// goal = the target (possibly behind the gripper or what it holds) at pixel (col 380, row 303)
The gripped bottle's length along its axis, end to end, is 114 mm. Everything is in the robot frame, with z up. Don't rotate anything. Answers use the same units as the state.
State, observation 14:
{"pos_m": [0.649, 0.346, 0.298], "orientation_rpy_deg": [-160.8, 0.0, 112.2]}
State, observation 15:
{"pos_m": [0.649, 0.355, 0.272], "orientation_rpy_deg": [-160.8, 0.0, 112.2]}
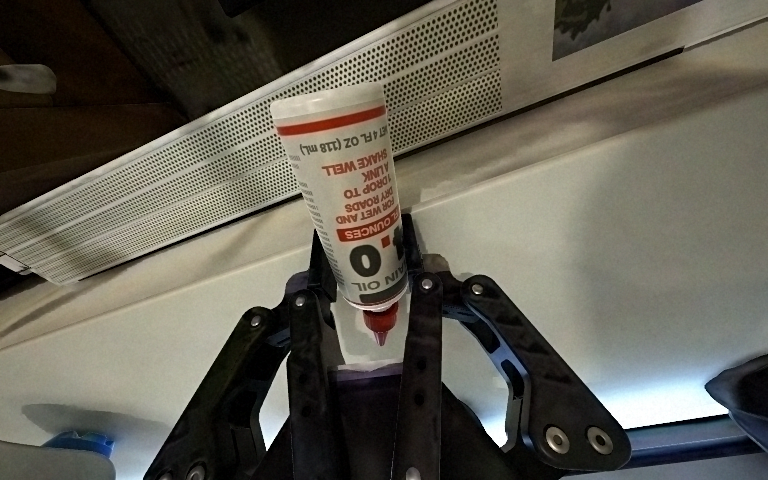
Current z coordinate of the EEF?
0.272
